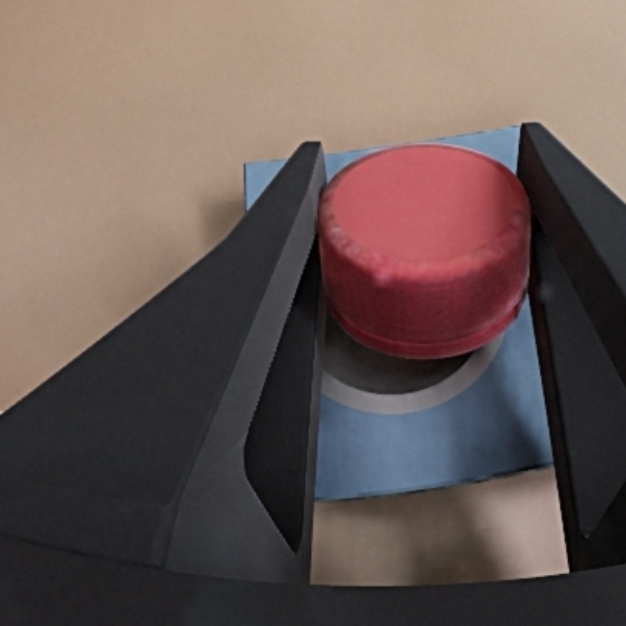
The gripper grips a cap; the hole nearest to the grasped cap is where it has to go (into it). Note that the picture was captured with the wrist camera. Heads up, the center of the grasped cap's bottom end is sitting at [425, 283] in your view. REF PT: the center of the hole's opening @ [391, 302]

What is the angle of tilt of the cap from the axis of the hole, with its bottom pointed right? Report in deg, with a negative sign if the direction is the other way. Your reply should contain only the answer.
-3

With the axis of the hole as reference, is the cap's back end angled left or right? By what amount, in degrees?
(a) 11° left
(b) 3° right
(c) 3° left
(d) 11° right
b

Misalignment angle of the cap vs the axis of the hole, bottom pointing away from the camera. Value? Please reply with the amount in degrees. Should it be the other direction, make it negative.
-26

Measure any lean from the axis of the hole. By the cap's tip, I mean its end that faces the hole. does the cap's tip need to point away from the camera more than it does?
yes

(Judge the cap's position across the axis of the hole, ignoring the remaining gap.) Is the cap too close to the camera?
Yes.

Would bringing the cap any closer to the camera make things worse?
Yes

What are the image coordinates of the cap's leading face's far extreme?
[412, 219]

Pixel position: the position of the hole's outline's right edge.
[487, 288]

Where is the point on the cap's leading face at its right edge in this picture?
[525, 271]

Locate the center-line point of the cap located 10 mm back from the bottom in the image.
[424, 238]

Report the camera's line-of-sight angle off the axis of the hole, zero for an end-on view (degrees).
17

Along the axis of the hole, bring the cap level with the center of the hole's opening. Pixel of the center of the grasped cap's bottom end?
[427, 304]

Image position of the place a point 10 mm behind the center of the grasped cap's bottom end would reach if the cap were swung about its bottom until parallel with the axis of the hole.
[424, 262]
